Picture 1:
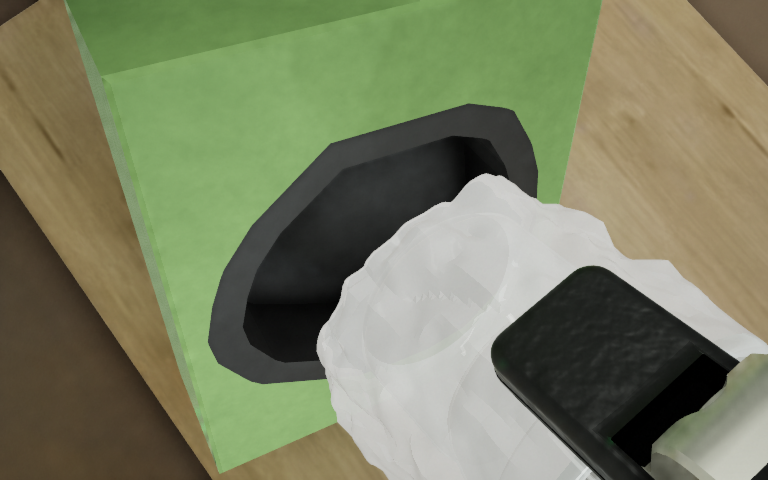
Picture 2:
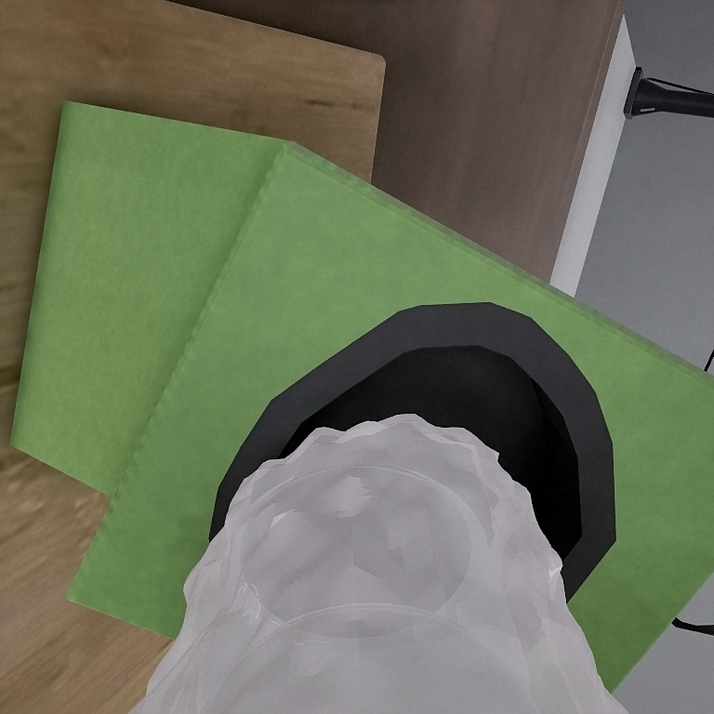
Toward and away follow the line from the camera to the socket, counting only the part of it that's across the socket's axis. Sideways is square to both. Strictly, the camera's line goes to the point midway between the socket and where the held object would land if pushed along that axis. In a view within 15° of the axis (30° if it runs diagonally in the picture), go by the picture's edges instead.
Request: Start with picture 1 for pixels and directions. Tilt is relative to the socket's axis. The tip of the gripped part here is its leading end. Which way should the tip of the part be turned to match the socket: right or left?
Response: Right

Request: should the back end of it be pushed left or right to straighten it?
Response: left

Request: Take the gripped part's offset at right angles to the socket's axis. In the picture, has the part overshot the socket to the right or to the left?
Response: It has overshot to the right.

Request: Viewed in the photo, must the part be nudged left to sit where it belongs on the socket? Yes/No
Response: Yes

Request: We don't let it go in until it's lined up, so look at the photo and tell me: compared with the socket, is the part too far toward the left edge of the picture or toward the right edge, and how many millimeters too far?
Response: Toward the right edge, 3.6 mm

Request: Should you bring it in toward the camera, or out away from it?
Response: In toward the camera

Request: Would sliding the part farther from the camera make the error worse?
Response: Yes

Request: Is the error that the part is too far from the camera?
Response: Yes
